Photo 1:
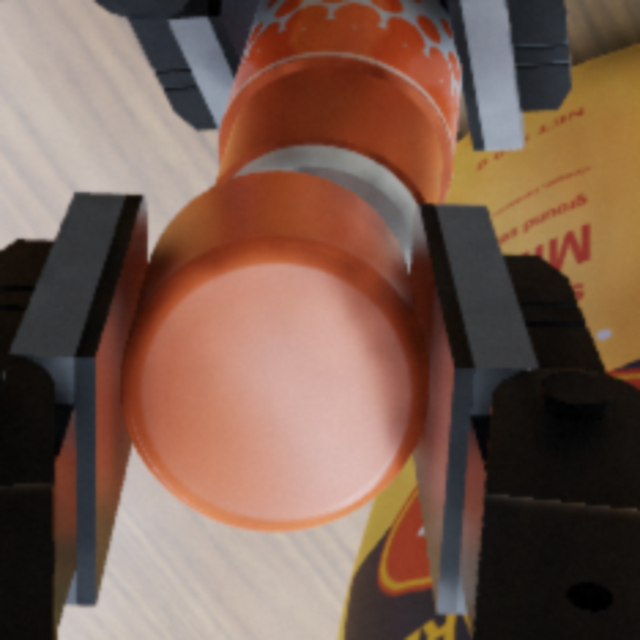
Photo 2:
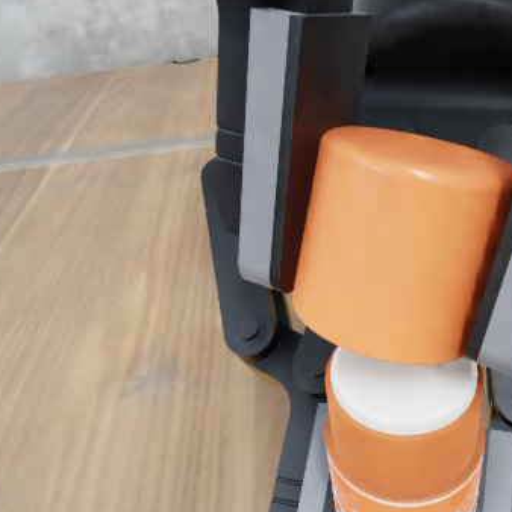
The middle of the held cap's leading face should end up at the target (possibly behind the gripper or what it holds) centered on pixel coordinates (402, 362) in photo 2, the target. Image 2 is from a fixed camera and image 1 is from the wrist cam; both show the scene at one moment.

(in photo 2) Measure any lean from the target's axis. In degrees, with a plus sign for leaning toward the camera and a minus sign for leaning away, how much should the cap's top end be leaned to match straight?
+17°
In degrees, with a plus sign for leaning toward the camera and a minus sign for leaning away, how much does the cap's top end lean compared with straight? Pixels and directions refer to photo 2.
-17°
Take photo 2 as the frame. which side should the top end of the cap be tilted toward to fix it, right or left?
left
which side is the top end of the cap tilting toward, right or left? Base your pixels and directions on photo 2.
right
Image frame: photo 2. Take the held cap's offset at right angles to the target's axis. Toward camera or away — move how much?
1.0 mm toward the camera.
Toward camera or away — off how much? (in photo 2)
1.0 mm away from the camera.
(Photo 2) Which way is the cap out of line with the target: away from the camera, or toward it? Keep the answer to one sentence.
It is out of line away from the camera.
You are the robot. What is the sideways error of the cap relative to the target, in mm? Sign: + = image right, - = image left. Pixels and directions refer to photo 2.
-2.5 mm
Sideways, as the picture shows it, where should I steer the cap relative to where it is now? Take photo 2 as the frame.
Further right
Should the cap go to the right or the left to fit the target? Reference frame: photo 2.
It should go to the right.
